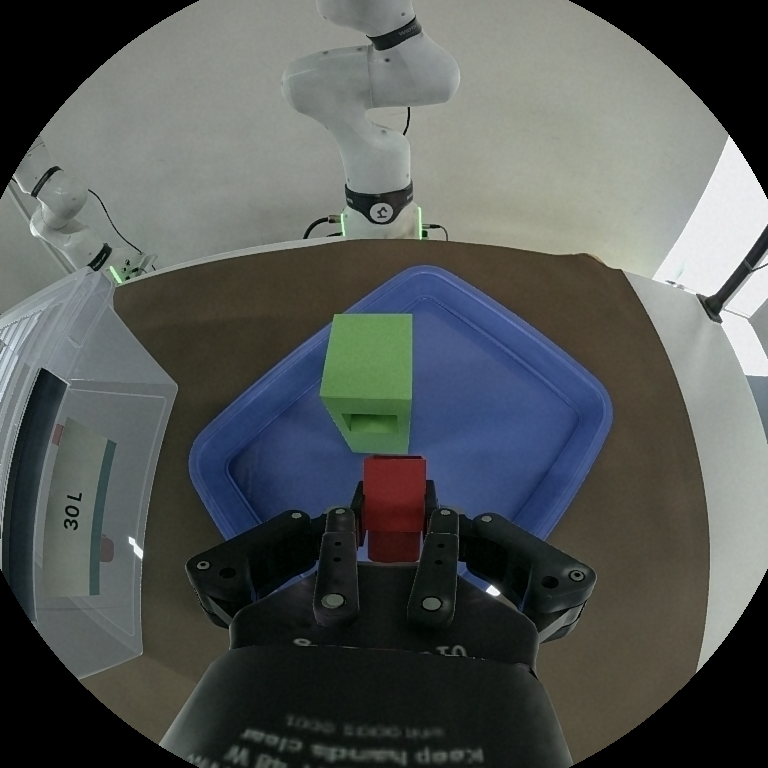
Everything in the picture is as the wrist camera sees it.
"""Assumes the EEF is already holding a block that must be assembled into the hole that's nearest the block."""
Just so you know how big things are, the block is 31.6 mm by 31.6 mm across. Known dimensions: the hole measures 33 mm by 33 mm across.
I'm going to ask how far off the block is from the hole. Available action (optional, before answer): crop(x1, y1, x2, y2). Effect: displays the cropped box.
crop(310, 370, 540, 600)
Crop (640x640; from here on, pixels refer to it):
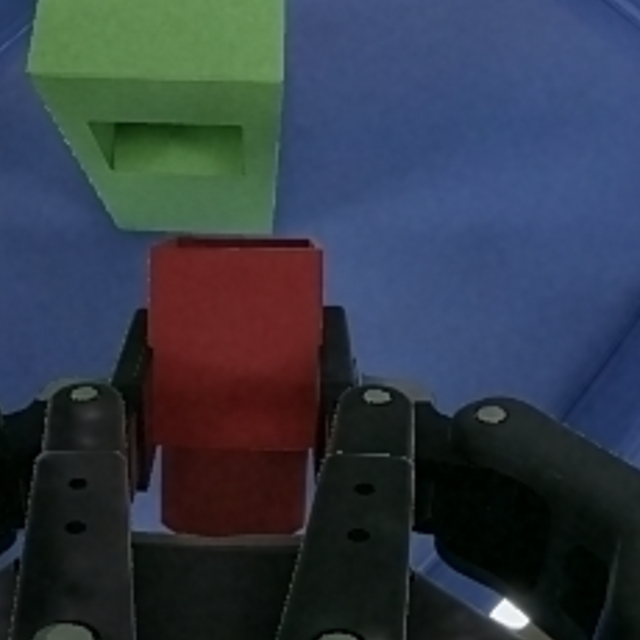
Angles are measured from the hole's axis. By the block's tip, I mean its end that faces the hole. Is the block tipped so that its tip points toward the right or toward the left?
Its tip points toward the left.
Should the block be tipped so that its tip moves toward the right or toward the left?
Its tip should move toward the right.
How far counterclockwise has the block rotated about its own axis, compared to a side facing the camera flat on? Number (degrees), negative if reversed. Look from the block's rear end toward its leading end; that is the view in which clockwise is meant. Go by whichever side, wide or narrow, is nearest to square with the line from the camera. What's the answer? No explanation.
3
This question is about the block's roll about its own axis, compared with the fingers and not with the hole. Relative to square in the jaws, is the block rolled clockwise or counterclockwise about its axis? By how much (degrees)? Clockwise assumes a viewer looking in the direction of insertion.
counterclockwise, 2 degrees
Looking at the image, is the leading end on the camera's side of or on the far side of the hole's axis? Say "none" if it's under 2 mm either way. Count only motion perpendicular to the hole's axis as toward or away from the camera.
camera's side
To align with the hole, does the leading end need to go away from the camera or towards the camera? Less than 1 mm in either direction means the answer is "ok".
away
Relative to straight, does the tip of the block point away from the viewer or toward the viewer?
toward
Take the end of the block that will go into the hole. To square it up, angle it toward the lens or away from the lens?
Away from the lens
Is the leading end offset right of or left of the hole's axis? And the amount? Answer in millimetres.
right, 16 mm
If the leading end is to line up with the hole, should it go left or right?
left
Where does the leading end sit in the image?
[240, 242]
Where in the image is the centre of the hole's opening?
[171, 150]
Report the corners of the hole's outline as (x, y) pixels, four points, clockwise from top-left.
[85, 120], [242, 125], [244, 175], [111, 171]
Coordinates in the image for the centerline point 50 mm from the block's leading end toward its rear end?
[234, 480]
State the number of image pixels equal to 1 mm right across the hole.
4.4
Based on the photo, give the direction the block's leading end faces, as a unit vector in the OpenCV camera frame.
[0.02, -0.98, 0.18]
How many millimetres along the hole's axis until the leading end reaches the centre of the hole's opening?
24 mm
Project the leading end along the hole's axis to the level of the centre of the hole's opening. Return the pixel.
[244, 128]
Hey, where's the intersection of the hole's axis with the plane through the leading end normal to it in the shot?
[163, 255]
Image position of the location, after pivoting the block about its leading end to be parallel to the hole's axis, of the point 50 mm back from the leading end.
[228, 496]
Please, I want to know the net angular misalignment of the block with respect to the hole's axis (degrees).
17 degrees
